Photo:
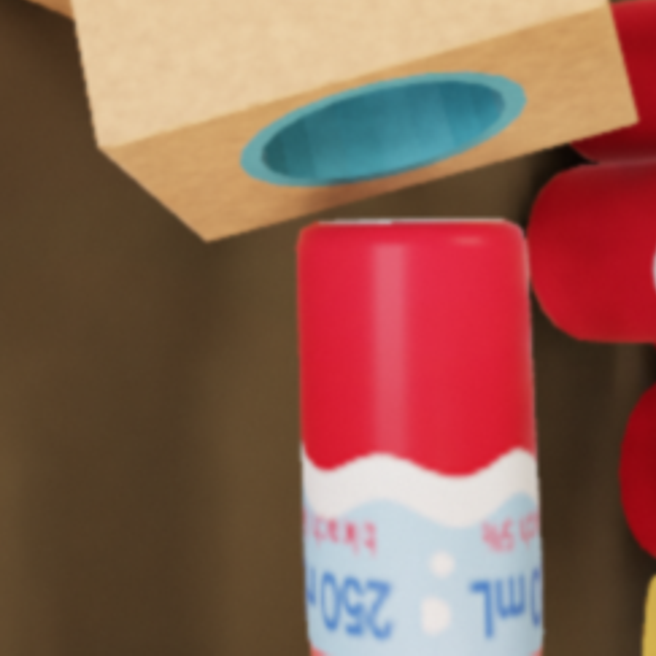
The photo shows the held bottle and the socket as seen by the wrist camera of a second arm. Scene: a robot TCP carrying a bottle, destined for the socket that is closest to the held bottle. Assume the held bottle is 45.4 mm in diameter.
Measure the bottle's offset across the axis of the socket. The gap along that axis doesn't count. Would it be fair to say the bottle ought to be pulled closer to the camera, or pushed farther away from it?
pulled
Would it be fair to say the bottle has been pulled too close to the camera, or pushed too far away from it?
pushed
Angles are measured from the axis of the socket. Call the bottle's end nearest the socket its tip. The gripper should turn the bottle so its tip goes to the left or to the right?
So the tip goes to the left.
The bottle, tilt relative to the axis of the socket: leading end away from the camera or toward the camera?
Toward
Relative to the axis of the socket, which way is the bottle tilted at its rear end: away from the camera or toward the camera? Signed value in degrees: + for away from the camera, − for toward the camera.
17
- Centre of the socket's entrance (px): [383, 132]
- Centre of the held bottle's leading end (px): [410, 220]
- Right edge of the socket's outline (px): [505, 102]
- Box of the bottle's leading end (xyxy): [302, 218, 519, 223]
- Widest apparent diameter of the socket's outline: 250 px
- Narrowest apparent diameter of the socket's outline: 81 px
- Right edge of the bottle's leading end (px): [520, 219]
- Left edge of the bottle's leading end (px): [300, 222]
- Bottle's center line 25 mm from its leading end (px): [414, 348]
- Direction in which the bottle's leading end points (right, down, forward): [-0.01, -0.99, 0.16]
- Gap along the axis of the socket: 9.7 mm
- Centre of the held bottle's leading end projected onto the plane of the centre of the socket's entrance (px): [398, 175]
